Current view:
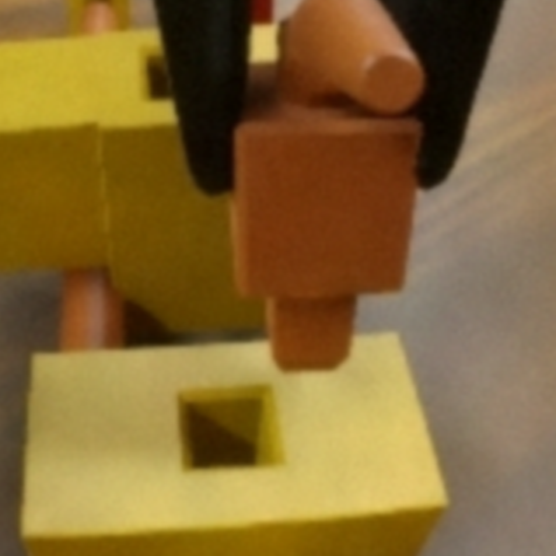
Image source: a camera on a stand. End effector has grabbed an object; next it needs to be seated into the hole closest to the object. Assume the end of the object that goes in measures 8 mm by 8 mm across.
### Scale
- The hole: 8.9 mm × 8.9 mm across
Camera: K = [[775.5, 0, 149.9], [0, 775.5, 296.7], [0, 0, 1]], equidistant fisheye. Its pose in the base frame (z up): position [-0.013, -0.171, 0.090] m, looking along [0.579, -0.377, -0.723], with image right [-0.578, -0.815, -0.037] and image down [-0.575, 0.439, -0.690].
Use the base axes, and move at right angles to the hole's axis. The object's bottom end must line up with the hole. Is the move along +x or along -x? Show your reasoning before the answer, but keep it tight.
Move right ≈ -7.0 mm, along [-0.73, -0.68, 0.00]
Move farther from the camera ≈ -6.0 mm, along [0.68, -0.73, 0.00]
x: -7.0 × -0.73 + -6.0 × 0.68 = 1.0 mm
=> +x

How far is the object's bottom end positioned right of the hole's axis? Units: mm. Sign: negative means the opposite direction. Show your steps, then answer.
Leading end at (305, 355), hole at (229, 427)
Gap along the axis ≈ 6.4 mm
Pushed straight in, it lands at (298, 391)
Its miss has a component of 63.9 px right
Scale that way ≈ 9.07 px/mm
Offset = 63.9 / 9.07 = 7.0 mm
=> 7.0

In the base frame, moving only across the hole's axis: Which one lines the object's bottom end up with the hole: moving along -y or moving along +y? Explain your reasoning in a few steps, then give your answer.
Move right ≈ -7.0 mm, along [-0.73, -0.68, 0.00]
Move farther from the camera ≈ -6.0 mm, along [0.68, -0.73, 0.00]
y: -7.0 × -0.68 + -6.0 × -0.73 = 9.1 mm
=> +y

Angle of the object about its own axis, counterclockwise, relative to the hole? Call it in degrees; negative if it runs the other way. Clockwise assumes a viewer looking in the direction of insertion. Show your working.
Across its leading end, its midline runs from (273, 356) to (336, 353)
Matched to the hole, that would run from (273, 358) to (336, 352)
So it's rolled about 4° clockwise
=> -4

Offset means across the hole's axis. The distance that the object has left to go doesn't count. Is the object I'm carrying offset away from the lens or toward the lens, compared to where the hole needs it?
It's offset away from the lens.

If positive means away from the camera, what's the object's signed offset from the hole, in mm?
+6.0 mm

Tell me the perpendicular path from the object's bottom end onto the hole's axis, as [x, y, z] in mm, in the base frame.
[1.0, 9.2, 0.0]

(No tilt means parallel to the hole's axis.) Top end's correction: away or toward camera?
toward

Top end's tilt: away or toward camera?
away

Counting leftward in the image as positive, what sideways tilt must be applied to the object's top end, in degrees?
-4°

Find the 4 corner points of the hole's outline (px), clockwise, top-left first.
(181, 394), (267, 388), (279, 461), (188, 468)

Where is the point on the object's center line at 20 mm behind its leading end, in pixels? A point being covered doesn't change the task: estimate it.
(314, 189)

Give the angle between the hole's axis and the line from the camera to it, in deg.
34

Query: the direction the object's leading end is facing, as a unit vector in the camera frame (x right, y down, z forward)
[0.08, 0.79, 0.60]
